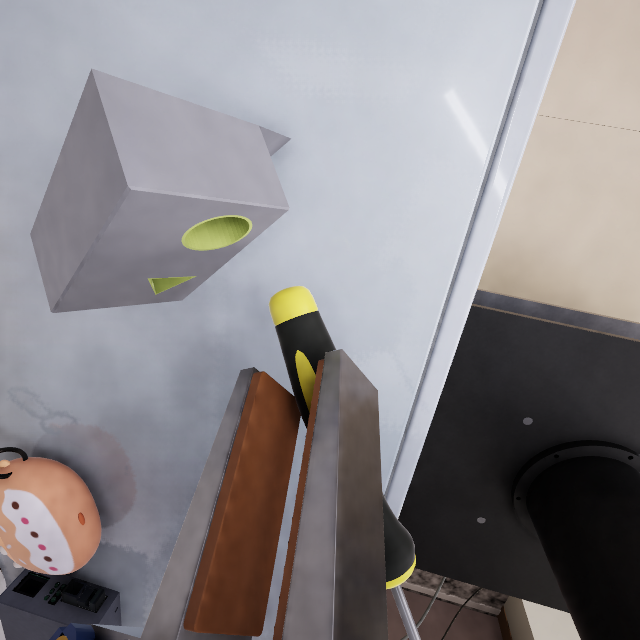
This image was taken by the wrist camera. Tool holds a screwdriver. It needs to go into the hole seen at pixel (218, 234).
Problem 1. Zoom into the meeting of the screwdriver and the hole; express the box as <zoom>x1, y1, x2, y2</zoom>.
<zoom>130, 160, 370, 400</zoom>
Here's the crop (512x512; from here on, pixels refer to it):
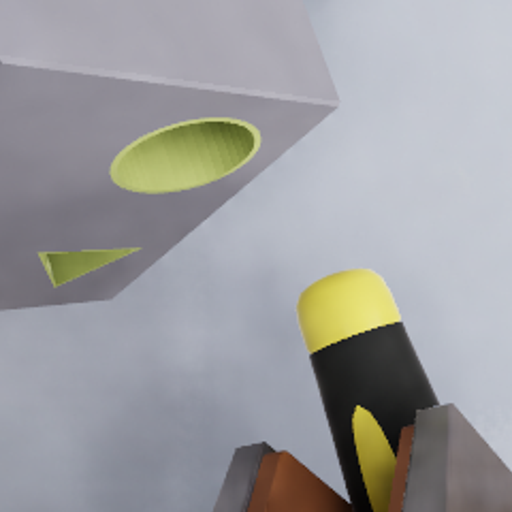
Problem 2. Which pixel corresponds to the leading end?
x=332, y=276
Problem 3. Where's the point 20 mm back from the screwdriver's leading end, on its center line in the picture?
x=383, y=413
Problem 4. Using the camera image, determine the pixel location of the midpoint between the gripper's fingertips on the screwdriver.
x=378, y=492
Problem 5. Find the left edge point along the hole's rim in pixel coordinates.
x=119, y=179
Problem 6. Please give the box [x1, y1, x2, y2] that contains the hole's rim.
[117, 121, 254, 190]
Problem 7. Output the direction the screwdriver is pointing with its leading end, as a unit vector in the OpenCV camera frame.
[-0.35, -0.93, 0.07]
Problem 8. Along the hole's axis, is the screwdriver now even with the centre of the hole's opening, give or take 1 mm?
no
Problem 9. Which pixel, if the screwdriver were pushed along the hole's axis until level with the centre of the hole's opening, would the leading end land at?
x=290, y=157
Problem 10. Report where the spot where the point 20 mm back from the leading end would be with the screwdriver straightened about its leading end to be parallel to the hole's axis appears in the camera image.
x=382, y=413
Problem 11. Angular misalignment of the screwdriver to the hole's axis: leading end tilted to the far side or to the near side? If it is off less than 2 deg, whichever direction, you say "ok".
near side
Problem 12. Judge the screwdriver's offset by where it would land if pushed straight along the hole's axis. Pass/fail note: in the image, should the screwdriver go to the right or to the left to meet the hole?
To the left
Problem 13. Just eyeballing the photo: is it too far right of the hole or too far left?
It's too far right.
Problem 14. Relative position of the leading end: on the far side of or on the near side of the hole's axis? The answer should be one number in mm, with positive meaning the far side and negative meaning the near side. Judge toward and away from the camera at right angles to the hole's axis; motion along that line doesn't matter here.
10
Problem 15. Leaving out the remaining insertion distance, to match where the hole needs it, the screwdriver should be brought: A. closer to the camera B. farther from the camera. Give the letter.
A
